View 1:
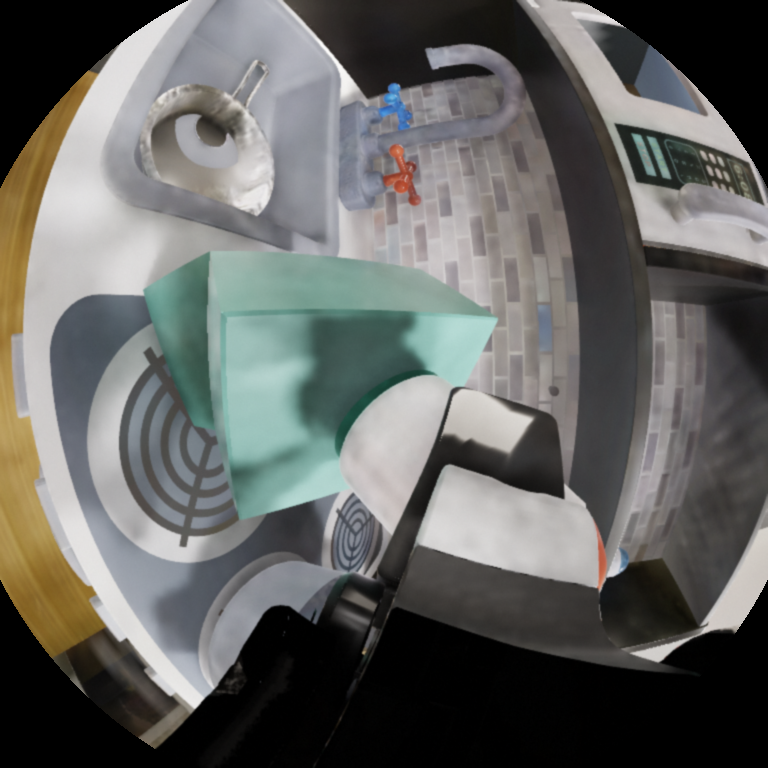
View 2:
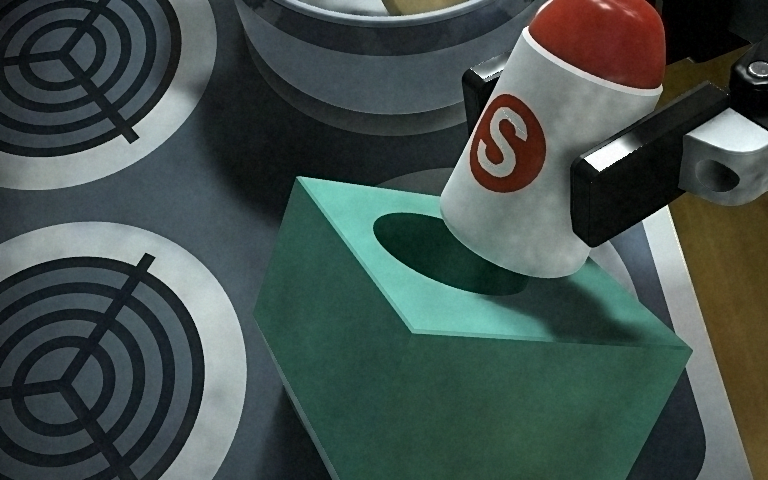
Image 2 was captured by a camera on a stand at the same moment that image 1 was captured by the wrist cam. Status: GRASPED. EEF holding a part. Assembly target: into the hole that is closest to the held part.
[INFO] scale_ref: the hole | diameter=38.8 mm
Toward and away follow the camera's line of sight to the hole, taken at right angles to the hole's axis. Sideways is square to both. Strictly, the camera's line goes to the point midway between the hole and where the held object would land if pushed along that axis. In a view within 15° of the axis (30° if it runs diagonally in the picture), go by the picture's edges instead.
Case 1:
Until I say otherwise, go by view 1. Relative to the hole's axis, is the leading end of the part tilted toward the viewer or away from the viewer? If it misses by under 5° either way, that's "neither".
neither

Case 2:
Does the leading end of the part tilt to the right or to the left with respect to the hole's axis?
left

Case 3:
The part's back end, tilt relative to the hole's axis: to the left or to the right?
right

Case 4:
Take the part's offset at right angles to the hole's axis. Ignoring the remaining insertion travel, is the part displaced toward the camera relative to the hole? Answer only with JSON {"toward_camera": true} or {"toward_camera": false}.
{"toward_camera": true}

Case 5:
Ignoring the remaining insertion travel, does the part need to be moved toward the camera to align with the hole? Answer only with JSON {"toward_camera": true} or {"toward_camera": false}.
{"toward_camera": false}
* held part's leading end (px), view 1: (397, 432)
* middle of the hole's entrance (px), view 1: (393, 422)
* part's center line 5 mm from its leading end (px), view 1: (409, 444)
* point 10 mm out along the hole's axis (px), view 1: (411, 445)
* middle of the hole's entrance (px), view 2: (451, 251)
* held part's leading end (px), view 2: (509, 235)
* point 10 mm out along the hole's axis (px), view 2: (466, 214)
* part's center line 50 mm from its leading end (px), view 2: (603, 36)
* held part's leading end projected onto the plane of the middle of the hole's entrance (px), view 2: (494, 270)
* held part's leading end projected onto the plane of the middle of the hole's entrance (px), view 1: (378, 408)

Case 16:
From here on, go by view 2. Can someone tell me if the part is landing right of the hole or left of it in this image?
It's landing right of it.
